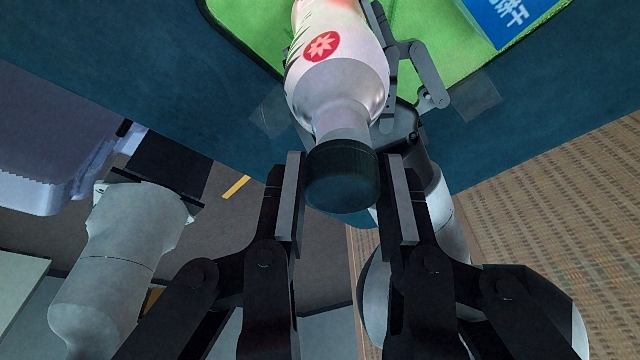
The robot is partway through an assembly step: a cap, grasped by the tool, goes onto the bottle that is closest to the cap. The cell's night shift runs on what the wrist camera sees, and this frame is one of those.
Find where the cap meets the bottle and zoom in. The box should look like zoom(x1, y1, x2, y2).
zoom(270, 50, 420, 200)
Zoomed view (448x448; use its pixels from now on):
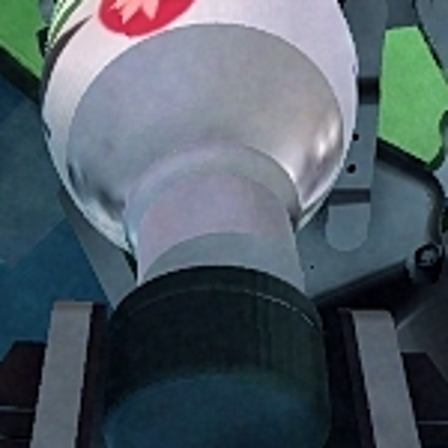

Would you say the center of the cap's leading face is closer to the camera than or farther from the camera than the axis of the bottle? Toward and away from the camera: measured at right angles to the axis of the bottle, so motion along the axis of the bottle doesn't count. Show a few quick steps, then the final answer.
Leading end at (213, 339), bottle at (220, 298)
Gap along the axis ≈ 12.2 mm
Pushed straight on, it lands at (207, 283)
Its miss has a component of 17.1 px closer to the camera
Scale that way ≈ 4.56 px/mm
Offset = 17.1 / 4.56 = 3.8 mm
Answer: closer
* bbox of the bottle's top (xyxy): [138, 232, 303, 354]
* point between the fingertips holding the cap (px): (215, 382)
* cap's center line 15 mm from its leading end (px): (214, 424)
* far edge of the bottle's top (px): (226, 354)
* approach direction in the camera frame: [-0.02, -0.77, 0.63]
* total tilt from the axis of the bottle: 5°
